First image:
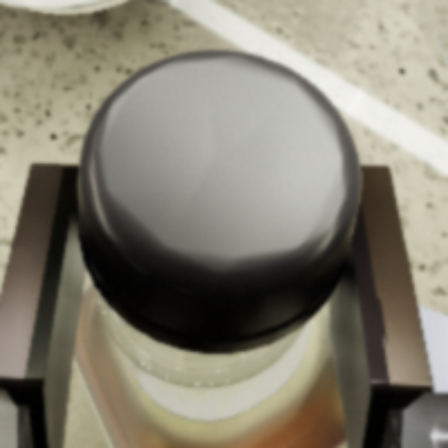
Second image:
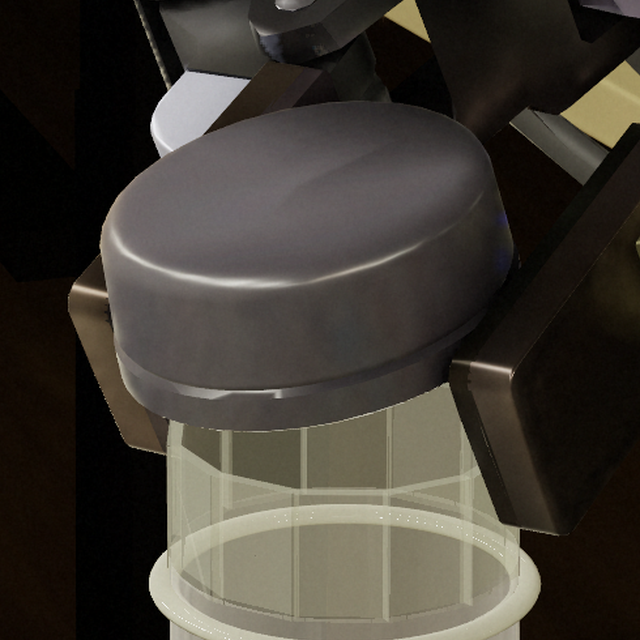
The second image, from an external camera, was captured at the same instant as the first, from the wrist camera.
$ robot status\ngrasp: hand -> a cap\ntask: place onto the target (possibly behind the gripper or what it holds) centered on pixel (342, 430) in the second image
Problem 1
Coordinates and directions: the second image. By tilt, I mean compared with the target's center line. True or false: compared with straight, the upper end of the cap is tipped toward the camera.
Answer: True
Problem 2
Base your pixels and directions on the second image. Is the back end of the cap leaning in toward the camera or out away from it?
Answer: toward
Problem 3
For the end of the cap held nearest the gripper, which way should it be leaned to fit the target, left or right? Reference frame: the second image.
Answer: right
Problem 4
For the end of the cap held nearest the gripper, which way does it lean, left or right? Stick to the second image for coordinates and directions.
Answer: left
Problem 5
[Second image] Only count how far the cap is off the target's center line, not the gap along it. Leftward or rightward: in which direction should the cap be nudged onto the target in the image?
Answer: Rightward
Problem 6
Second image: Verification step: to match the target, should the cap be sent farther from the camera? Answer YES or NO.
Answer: NO
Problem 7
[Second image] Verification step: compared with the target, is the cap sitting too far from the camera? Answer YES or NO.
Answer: YES
